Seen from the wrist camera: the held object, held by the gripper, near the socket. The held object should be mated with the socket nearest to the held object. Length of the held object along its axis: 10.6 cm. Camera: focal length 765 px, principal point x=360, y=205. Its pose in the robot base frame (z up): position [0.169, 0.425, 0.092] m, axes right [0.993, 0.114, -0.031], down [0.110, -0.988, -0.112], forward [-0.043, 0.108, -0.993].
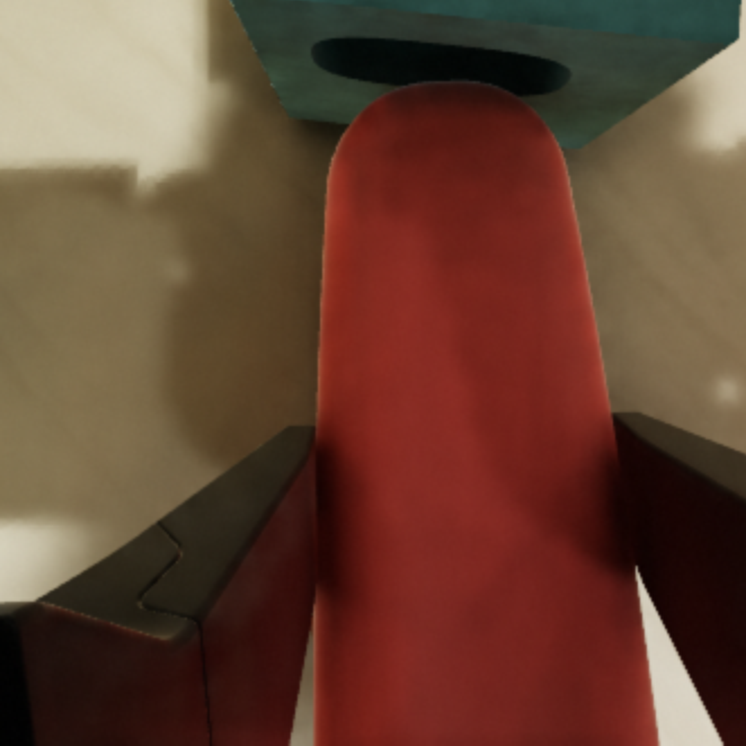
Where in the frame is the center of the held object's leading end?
x=439, y=91

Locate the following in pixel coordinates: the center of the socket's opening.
x=438, y=69

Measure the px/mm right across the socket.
7.1

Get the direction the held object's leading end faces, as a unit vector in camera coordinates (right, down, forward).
[-0.04, -0.97, 0.23]

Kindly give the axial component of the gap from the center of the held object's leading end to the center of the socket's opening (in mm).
1.1

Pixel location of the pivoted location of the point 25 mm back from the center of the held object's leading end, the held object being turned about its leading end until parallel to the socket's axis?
x=421, y=256

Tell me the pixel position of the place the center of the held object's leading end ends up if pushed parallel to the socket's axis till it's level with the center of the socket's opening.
x=440, y=84

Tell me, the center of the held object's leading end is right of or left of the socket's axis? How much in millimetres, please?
0.4 mm right

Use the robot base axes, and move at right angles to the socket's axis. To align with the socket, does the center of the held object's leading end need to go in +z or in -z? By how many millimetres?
7.4 mm +z

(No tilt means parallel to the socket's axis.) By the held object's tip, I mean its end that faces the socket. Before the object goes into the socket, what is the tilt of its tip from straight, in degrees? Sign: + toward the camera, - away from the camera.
-7°

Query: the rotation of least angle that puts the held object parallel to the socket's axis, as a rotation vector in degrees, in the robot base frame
[7, 0, -9]

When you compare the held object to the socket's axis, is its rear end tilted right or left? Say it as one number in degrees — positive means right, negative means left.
9

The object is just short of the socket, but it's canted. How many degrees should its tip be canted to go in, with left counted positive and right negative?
-9°

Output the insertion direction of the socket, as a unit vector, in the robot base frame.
[0.00, 1.00, 0.00]

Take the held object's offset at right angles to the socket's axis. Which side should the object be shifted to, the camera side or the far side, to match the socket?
The camera side, 7.5 mm.

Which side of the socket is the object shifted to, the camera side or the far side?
The far side, 7.5 mm.

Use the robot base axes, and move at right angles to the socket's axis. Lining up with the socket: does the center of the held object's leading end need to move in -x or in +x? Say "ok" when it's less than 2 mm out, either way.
ok
